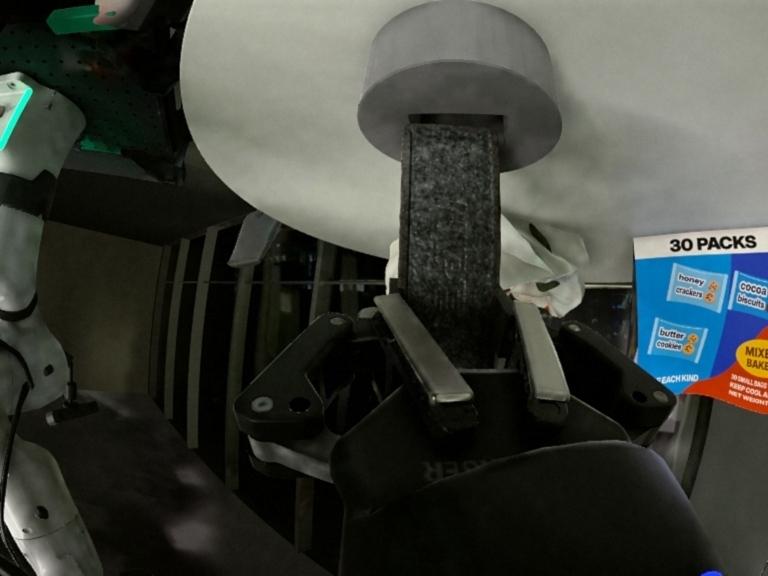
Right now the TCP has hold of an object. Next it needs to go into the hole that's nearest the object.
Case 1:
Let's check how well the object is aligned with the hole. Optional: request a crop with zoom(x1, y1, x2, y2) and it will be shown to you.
zoom(240, 40, 570, 370)
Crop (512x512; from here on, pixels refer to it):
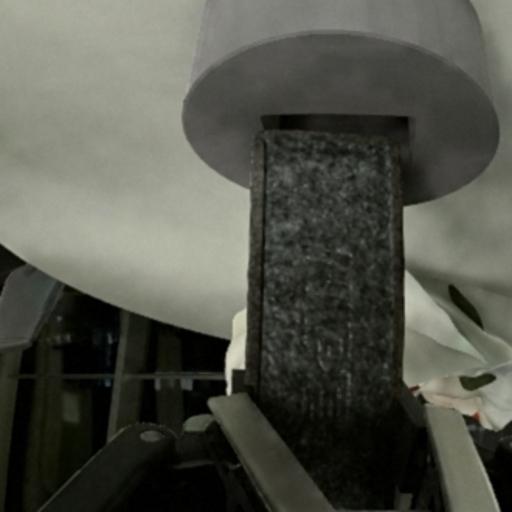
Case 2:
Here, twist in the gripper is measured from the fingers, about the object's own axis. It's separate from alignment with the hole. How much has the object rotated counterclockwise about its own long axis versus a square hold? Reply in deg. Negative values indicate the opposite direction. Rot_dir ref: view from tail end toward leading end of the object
+5
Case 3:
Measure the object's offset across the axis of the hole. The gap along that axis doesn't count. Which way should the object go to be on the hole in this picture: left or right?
right
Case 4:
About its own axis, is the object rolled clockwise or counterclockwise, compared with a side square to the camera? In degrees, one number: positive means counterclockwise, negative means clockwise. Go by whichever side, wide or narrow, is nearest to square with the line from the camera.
-6
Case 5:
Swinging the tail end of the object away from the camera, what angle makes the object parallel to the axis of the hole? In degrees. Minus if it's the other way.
-8
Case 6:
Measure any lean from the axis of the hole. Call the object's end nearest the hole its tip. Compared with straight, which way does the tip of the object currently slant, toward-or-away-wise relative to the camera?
Toward the camera
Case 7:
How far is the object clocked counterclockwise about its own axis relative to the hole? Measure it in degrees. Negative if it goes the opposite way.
-11
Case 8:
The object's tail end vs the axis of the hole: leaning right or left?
Right
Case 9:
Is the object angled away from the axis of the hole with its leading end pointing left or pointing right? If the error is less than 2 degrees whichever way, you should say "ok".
Left
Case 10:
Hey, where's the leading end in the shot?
[322, 149]
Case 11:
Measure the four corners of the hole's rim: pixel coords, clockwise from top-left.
[258, 114], [417, 116], [410, 170], [275, 166]
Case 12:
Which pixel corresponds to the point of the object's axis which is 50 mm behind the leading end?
[322, 288]
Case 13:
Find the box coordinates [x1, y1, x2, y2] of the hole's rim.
[258, 114, 417, 170]
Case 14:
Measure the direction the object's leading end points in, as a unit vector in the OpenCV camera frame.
[0.04, -1.00, -0.02]
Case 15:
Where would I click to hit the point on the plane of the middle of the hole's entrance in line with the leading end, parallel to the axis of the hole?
[322, 141]
